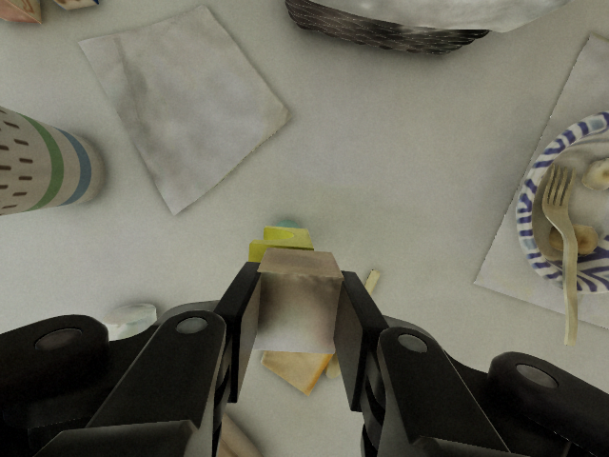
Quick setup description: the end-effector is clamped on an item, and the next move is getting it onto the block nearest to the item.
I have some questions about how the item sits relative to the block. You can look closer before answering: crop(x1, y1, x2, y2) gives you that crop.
crop(170, 180, 380, 390)
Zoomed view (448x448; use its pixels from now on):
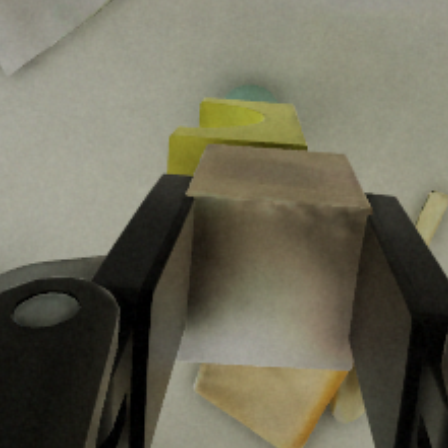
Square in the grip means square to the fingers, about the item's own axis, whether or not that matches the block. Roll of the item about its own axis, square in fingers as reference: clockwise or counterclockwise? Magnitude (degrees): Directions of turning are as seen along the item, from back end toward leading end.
counterclockwise, 1.1°
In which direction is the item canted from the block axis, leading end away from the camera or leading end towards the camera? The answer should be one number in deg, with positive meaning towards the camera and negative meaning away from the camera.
3.1
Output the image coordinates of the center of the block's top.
(234, 206)
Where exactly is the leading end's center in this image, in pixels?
(271, 213)
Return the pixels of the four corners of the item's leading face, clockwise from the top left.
(206, 142), (346, 153), (332, 279), (198, 271)
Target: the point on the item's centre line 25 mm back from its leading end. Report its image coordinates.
(271, 276)
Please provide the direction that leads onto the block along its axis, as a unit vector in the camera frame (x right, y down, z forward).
[-0.03, -0.14, 0.99]
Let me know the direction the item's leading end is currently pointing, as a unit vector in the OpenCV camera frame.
[-0.03, -0.20, 0.98]
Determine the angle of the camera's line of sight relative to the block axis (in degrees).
19.8°
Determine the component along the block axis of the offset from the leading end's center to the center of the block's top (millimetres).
4.1 mm
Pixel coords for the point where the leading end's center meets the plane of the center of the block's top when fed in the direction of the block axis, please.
(271, 206)
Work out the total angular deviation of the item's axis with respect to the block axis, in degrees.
3.1°
